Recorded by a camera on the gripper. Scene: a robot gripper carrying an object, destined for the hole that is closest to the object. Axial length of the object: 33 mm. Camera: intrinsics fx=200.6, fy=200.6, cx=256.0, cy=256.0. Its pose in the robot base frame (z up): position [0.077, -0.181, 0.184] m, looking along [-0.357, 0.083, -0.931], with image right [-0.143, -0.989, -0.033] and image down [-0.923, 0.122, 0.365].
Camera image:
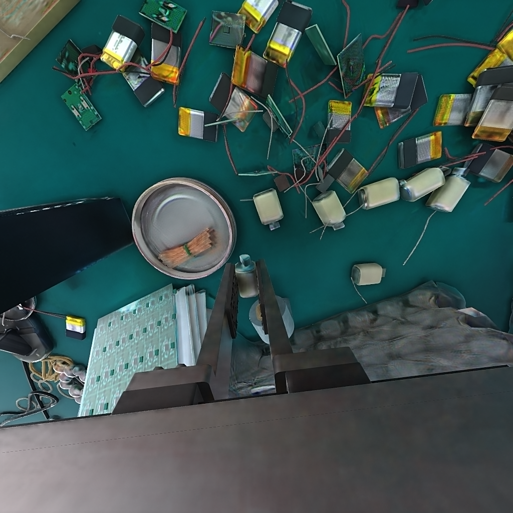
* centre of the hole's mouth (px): [266, 309]
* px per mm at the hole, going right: 1.2
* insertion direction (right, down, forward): [0.36, 0.77, 0.52]
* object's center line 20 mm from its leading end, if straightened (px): [239, 273]
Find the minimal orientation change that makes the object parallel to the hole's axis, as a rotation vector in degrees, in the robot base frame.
[-3, -2, 14]
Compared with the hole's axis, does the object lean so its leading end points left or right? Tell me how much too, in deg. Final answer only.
14° left
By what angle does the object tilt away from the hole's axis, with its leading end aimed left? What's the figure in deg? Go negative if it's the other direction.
14
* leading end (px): [249, 292]
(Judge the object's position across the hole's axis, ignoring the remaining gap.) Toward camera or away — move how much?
4 mm toward the camera.
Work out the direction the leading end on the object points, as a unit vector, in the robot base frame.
[-0.98, 0.04, -0.18]
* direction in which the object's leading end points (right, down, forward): [0.11, 0.85, 0.52]
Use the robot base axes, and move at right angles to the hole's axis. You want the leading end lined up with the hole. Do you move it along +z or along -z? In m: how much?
0.002 m +z
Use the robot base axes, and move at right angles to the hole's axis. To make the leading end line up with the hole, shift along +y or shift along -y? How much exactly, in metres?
0.007 m -y
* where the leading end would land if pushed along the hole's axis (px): [259, 309]
